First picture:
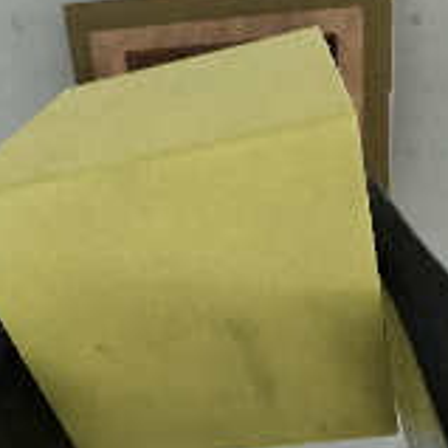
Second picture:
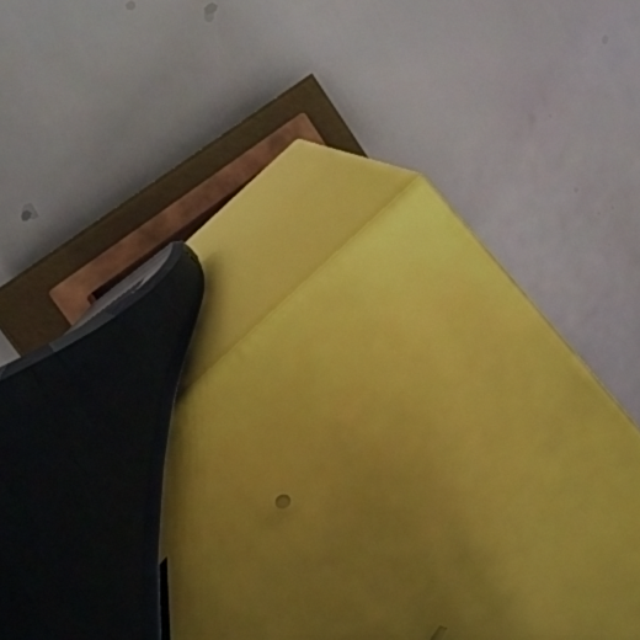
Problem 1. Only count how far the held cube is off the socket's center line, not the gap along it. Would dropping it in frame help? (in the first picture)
No

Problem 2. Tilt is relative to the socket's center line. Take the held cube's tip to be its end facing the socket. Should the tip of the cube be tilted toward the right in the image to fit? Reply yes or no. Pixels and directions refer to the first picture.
yes

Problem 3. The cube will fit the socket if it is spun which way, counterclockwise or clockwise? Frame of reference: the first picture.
clockwise

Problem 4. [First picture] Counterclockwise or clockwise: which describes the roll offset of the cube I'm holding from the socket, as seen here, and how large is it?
Counterclockwise, 8°.

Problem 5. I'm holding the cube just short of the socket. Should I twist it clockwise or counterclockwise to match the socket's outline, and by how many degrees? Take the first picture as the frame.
Clockwise, 8 degrees.

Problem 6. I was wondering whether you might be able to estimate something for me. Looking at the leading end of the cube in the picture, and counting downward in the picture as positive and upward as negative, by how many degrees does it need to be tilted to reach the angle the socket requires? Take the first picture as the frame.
+10°

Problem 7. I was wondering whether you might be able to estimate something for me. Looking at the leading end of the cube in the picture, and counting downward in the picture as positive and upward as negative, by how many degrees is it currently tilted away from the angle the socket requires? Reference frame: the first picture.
-10°

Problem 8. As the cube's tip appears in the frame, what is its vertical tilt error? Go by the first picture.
Tip tilted up
